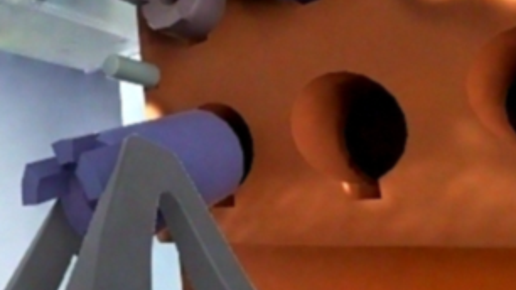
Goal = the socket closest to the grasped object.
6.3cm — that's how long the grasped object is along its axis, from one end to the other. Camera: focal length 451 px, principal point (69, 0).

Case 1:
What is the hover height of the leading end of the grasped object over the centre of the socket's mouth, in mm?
7.0 mm

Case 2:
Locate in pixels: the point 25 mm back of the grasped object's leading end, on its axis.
(156, 169)

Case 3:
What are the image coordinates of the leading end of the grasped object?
(202, 152)

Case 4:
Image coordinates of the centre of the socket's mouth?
(215, 153)

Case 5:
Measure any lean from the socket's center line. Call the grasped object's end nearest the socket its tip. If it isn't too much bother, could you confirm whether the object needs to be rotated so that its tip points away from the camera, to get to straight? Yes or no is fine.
No

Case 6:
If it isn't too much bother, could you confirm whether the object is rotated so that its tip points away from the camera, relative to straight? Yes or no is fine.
Yes

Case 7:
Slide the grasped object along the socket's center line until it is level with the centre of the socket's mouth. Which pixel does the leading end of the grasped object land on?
(215, 154)

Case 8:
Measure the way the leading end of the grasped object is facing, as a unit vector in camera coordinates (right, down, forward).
[0.72, 0.04, 0.69]

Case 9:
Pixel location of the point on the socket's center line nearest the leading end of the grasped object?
(202, 151)

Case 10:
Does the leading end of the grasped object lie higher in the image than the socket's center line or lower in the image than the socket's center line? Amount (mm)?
Lower, 0.6 mm
